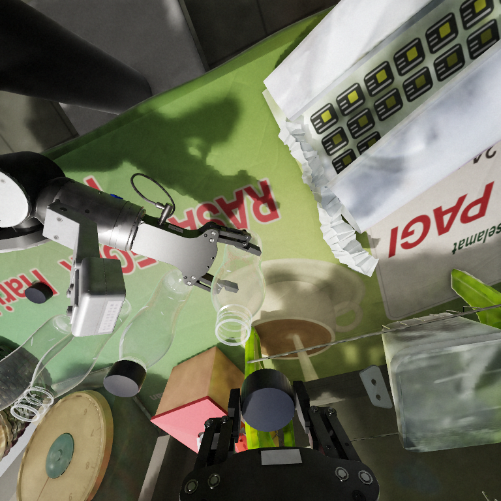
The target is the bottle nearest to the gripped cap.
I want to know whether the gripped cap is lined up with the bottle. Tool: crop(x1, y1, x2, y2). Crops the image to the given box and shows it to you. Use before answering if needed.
crop(180, 310, 320, 450)
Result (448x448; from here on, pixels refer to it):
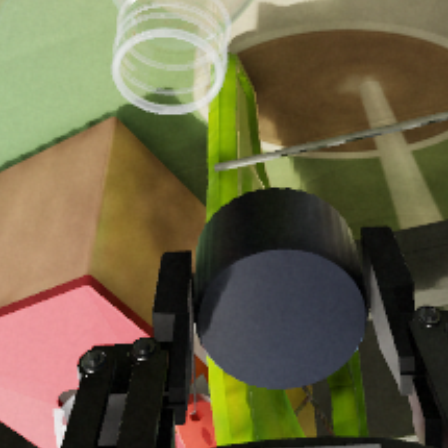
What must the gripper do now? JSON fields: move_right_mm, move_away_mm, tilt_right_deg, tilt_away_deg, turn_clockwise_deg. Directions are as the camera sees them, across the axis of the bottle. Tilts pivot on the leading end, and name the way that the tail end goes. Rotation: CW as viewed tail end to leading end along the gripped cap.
{"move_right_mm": -31.0, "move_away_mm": -15.9, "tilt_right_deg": -2, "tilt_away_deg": 14, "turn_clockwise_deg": 0}
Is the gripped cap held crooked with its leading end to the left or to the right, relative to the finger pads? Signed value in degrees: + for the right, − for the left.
0
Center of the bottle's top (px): (167, 75)
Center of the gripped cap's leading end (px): (275, 257)
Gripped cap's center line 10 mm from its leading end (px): (279, 291)
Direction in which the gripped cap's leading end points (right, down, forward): [-0.02, -0.20, 0.98]
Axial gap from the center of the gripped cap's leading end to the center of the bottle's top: 0.0424 m
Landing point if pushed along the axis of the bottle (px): (269, 118)
